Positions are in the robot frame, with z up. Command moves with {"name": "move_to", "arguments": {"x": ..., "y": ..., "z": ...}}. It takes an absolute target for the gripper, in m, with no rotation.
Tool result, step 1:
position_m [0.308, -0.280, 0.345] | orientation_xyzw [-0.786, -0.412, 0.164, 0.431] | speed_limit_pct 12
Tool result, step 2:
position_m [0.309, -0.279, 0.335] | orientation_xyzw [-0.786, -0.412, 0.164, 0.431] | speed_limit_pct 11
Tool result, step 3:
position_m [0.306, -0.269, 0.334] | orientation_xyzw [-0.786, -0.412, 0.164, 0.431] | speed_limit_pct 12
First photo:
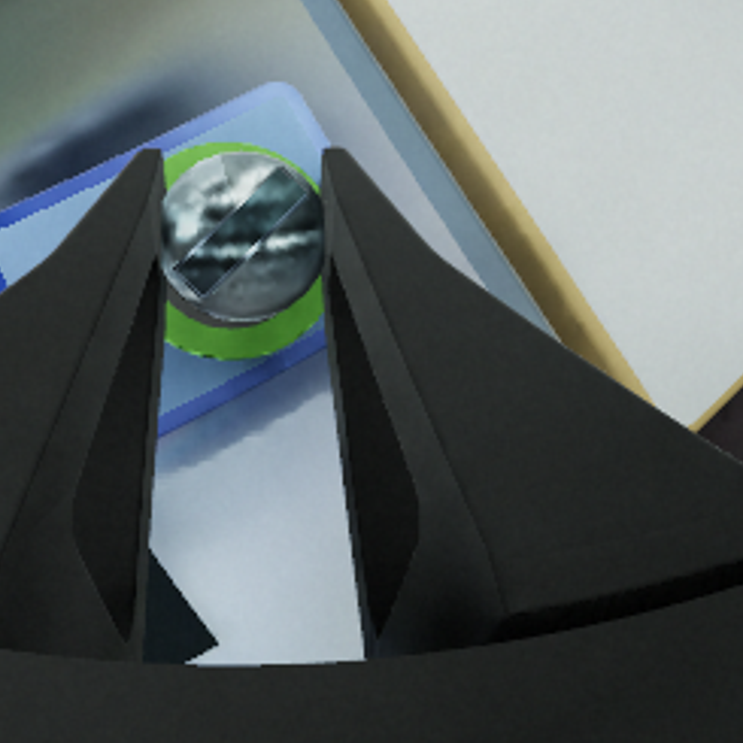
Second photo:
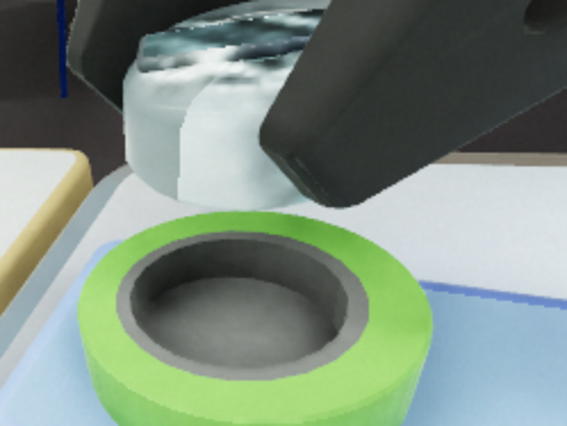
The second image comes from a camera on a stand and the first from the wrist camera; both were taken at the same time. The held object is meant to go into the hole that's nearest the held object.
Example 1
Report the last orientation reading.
[-0.786, -0.412, 0.164, 0.431]

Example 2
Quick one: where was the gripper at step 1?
[0.308, -0.280, 0.345]
